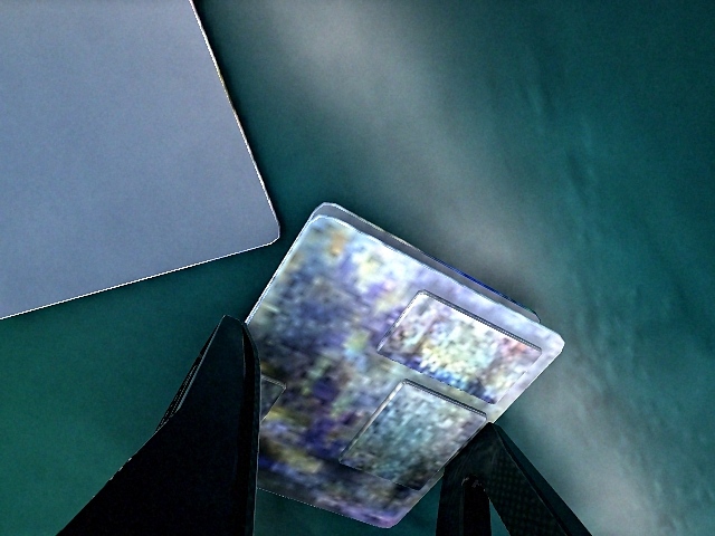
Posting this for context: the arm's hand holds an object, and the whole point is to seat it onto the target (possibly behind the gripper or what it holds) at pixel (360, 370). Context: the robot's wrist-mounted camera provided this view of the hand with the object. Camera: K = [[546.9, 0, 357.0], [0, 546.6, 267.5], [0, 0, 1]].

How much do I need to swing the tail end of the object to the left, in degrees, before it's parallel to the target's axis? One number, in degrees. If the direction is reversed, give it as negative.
1
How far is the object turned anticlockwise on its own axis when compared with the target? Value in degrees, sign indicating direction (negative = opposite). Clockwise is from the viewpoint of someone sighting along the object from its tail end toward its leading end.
0
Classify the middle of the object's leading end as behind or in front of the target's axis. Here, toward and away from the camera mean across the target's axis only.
In front
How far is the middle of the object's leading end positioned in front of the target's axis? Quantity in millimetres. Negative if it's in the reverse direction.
4.2
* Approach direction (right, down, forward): [-0.05, -0.49, 0.87]
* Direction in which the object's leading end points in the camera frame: [-0.08, -0.50, 0.86]
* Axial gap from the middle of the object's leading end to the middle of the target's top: 13.6 mm
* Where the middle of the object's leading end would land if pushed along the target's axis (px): x=356, y=356
